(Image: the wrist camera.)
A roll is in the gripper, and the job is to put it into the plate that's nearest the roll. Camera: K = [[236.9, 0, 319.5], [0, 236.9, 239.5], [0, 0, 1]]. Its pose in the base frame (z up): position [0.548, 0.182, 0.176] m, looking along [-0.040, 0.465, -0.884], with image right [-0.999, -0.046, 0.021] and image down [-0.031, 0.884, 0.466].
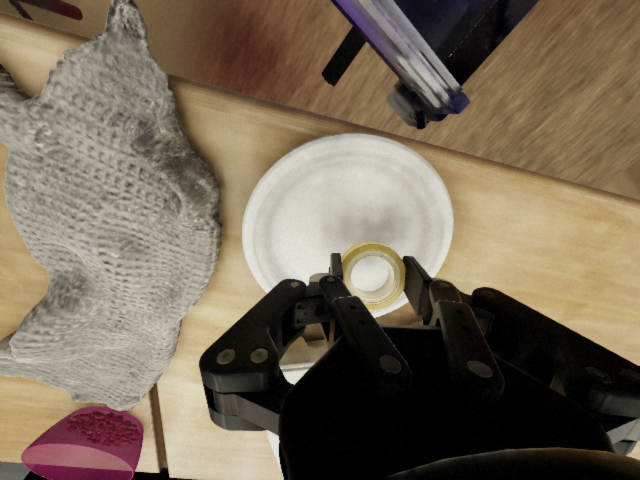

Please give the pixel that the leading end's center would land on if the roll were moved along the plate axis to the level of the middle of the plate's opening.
(365, 264)

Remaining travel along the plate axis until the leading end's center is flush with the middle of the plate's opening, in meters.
0.0101 m

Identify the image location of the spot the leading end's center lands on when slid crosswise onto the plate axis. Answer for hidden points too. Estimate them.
(349, 256)

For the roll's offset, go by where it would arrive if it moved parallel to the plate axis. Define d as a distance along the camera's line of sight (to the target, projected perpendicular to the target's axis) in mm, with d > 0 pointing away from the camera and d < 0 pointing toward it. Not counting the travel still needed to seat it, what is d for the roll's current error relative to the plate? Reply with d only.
17.1

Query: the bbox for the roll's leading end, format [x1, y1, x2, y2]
[337, 241, 399, 302]

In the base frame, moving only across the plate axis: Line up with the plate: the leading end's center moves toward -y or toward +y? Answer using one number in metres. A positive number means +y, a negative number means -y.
-0.0126

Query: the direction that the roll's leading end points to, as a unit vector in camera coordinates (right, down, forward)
[0.02, -0.12, 0.99]

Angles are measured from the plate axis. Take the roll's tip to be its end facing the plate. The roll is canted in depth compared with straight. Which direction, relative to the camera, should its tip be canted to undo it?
Toward the camera

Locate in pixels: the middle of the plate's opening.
(348, 249)

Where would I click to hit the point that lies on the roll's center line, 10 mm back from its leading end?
(371, 275)

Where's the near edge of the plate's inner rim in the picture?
(318, 155)

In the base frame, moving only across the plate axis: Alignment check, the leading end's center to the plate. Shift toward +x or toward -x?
+x

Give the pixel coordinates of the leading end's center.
(368, 272)

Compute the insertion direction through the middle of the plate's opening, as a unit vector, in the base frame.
[0.00, 0.00, -1.00]

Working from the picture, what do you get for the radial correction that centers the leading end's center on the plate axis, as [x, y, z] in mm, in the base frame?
[14.9, -12.6, 0.0]

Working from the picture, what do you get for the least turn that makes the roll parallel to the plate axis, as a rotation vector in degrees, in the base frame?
[-21, -3, 0]
